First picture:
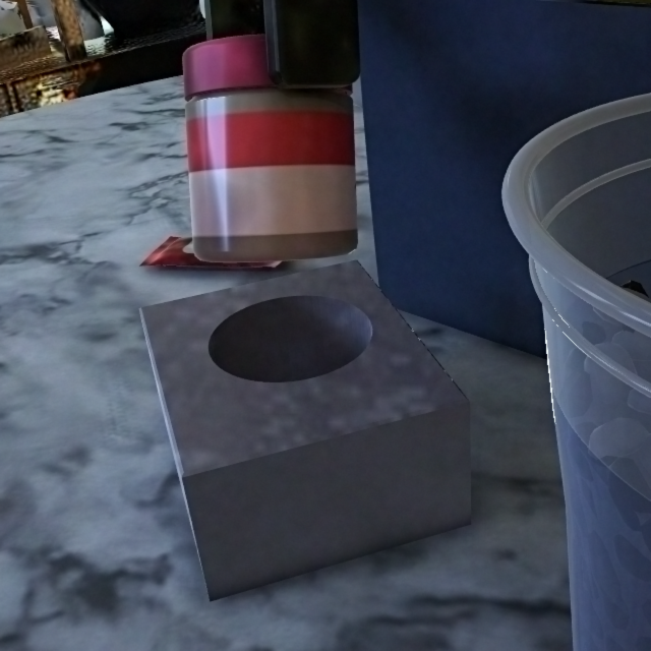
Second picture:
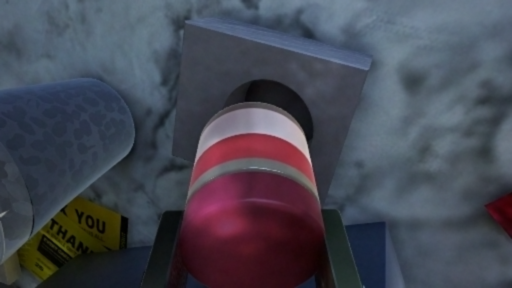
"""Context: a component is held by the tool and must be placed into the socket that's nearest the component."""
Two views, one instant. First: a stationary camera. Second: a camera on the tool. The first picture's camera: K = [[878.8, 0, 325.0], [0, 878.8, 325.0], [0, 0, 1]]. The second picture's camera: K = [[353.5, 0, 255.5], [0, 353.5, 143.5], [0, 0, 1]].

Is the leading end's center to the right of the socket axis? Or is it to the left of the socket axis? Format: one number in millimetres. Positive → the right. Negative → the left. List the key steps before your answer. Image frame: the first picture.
Leading end at [276, 257], socket at [290, 335]
Gap along the axis ≈ 23.6 mm
Pushed straight in, it lands at [286, 332]
Its miss has a component of 3.3 px to the left
Scale that way ≈ 3.57 px/mm
Offset = 3.3 / 3.57 = 0.9 mm
Answer: -0.9
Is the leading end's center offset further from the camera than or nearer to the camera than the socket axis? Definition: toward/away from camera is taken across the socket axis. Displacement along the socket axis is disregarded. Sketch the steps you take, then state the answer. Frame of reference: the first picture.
The first picture: leading end at [276, 257], socket at [290, 335]
The second picture: leading end at [252, 146], socket at [265, 127]
Let g be the gap along the axis, d the offset away from the first picture's camera, and s the offset to the right in the first picture
s ≈ -0.9 mm
In the first picture it looks 21.2 mm out along the axis: 0.86 g + 0.51 d = 21.2
In the second picture it looks 1.6 mm across the axis (right is positive): 0.95 d + 0.3 s = 1.6
Solving: g = 23.5 mm, d = 2.0 mm
Answer: Further
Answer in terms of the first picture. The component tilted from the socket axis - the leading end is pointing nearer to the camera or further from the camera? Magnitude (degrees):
Nearer, 23°
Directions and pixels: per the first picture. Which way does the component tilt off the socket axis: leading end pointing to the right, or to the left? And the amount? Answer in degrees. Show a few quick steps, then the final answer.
Leading end at [276, 257]
50 mm back along its center line: [266, 65]
If it were straight, that would be at [251, 69]
The difference has a component of 16.4 px to the right
At about 4.02 px/mm, that's 16.4 / 4.02 = 4.1 mm
Its rear end leans asin(4.1 / 50) = 5° that way, so its leading end points to the left
Answer: Left, 5°
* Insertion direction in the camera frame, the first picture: [0.09, 0.86, 0.51]
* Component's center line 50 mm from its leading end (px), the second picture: [252, 244]
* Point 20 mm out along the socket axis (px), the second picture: [250, 142]
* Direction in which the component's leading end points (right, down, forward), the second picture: [-0.01, -0.58, 0.82]
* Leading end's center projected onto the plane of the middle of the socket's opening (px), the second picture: [269, 128]
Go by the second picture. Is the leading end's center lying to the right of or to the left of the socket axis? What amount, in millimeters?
Right, 2.2 mm
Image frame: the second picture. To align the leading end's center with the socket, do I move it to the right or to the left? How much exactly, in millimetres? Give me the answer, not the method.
Left, 2.2 mm
